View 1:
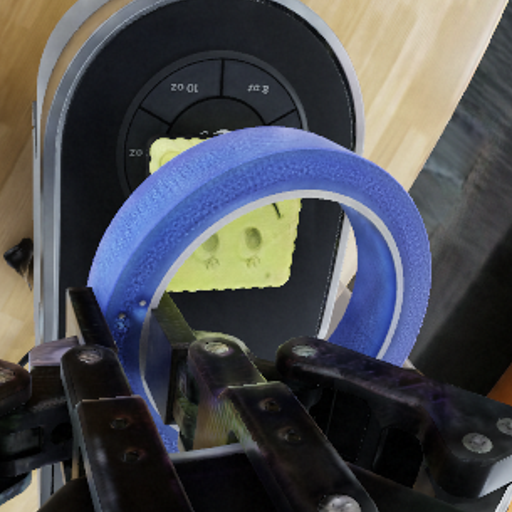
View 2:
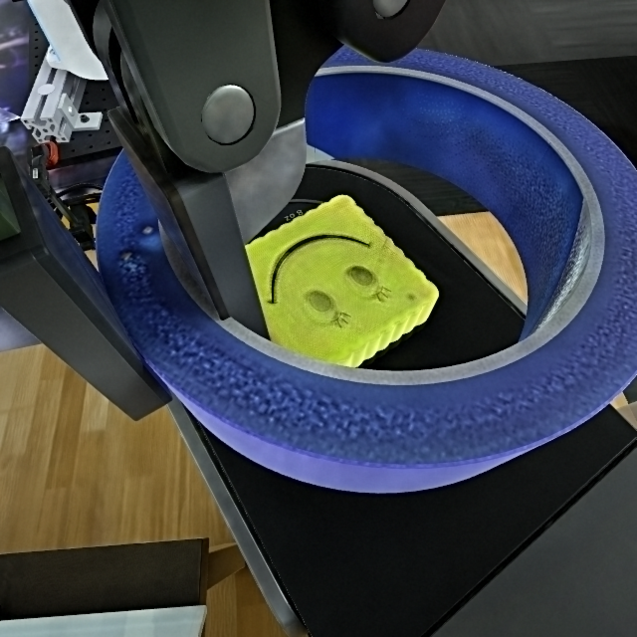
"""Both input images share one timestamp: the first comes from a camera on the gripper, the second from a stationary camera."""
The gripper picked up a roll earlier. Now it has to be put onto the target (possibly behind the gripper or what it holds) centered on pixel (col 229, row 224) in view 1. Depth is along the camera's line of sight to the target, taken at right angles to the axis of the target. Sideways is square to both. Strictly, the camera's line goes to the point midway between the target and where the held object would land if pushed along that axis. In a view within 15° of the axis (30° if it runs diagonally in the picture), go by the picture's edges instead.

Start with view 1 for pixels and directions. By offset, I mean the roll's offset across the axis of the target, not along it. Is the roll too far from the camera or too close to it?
Too far from the camera, by 11.5 mm.

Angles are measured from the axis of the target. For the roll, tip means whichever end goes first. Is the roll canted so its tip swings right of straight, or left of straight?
Left

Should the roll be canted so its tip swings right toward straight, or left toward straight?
Right

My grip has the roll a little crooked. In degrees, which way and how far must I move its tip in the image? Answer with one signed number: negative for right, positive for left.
-4°
